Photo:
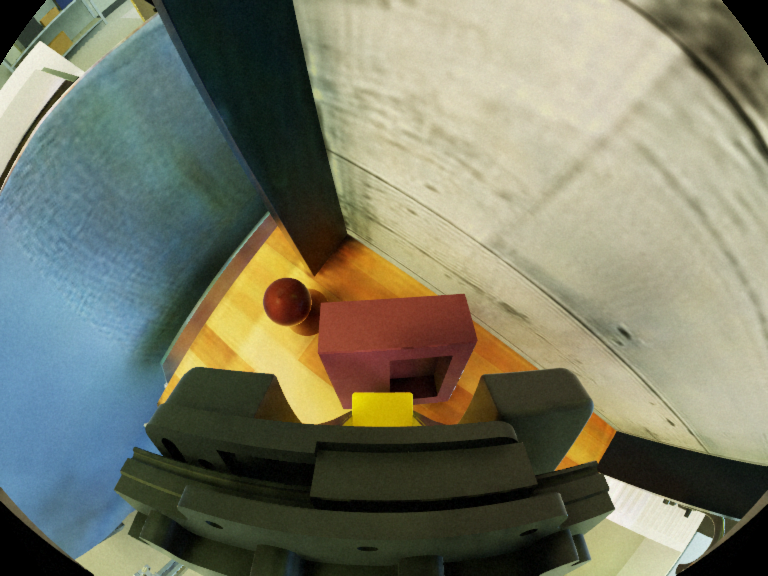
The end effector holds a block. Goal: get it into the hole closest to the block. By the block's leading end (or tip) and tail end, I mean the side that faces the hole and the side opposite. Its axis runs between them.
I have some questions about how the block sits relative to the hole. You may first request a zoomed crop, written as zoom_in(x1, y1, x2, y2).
zoom_in(240, 260, 500, 520)
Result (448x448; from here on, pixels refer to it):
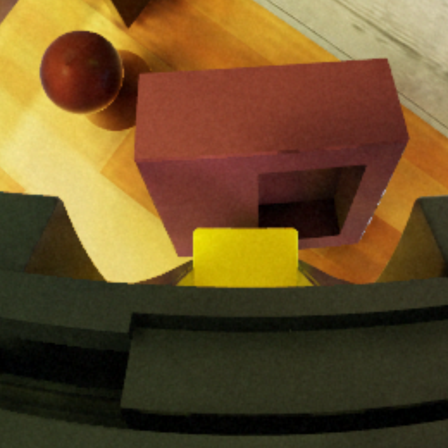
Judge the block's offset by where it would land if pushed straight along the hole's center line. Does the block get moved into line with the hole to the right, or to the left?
right
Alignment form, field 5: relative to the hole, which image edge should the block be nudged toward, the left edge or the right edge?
Right edge
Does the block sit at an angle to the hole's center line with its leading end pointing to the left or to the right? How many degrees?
5° right
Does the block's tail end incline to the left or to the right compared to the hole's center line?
left
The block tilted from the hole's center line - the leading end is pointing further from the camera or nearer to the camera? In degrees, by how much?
13° nearer
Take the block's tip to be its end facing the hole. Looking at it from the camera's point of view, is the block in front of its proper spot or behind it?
front
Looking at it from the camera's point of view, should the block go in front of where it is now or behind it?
behind
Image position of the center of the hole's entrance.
x=305, y=209
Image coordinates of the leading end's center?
x=246, y=238
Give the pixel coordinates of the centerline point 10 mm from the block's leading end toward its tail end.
x=246, y=268
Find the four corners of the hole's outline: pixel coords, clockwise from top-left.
x=257, y=173, x=367, y=164, x=339, y=235, x=258, y=242
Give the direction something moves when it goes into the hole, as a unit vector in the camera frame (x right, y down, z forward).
[-0.07, -0.77, 0.64]
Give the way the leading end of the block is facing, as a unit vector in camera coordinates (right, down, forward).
[0.00, -0.90, 0.45]
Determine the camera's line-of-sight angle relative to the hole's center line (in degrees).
68
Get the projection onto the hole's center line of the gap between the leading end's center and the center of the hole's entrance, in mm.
10.6
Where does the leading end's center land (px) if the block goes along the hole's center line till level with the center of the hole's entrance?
x=244, y=209
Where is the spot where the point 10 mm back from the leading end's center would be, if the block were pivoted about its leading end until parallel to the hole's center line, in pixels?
x=248, y=267
